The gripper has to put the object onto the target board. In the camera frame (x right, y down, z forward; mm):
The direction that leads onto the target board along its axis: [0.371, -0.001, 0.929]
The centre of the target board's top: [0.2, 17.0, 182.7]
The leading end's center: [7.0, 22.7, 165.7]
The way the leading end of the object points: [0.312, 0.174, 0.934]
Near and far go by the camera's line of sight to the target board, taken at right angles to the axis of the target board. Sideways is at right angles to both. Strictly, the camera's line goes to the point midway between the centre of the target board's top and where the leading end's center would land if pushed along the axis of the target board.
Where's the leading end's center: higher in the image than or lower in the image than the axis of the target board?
lower
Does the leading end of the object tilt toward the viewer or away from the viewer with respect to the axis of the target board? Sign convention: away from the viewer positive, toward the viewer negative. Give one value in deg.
6
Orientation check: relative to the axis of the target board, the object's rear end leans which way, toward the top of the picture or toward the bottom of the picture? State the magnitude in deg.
9° up
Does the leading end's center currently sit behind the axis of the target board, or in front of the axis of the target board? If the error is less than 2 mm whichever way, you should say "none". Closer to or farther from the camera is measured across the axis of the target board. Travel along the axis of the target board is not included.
in front
